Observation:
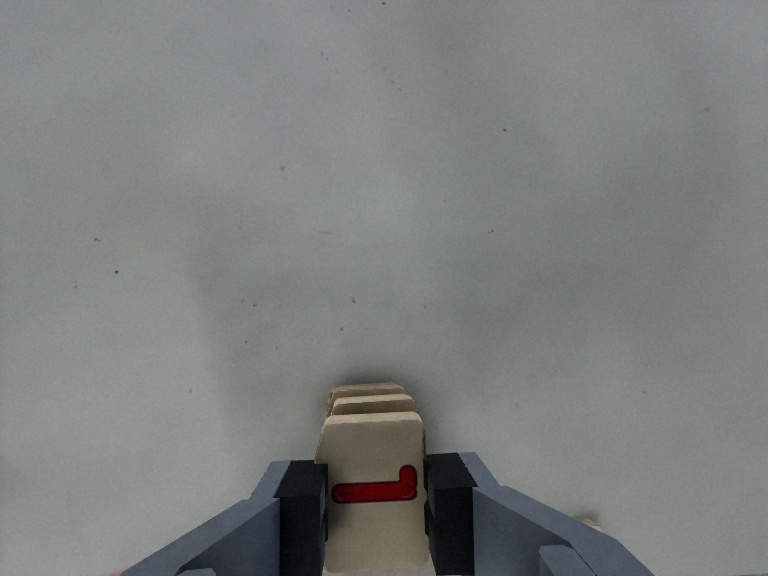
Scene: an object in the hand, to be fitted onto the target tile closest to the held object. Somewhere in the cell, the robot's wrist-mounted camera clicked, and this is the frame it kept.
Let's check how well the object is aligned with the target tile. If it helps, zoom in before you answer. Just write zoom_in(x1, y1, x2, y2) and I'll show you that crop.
zoom_in(250, 306, 520, 576)
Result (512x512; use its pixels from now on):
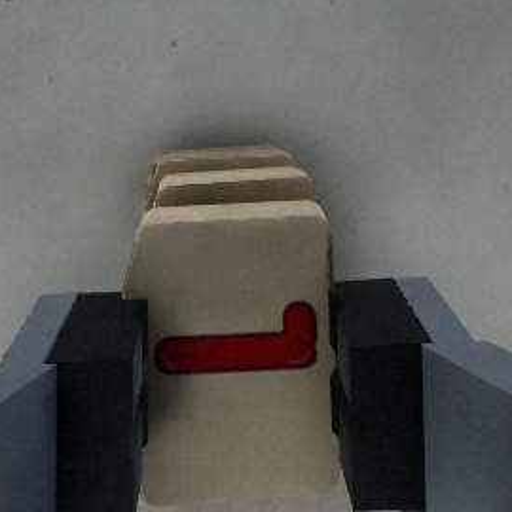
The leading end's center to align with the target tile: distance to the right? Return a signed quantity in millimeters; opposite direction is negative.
1.8
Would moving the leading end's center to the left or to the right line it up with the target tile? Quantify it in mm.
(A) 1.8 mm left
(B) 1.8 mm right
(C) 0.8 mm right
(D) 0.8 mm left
B
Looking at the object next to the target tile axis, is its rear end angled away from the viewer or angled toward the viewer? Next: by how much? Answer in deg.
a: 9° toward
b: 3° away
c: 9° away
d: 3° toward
b
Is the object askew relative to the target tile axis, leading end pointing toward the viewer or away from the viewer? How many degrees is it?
Toward, 3°
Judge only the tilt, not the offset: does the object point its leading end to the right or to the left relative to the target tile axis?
Right
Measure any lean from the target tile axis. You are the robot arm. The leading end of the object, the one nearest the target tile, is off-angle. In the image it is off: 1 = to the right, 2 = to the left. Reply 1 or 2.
1
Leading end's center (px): (230, 331)
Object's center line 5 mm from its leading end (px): (230, 354)
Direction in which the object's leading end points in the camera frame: [-0.06, 0.06, 1.00]
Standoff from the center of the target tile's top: 8.7 mm
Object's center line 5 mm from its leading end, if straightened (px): (233, 352)
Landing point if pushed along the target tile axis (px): (225, 302)
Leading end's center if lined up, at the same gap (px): (242, 327)
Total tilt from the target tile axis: 5°
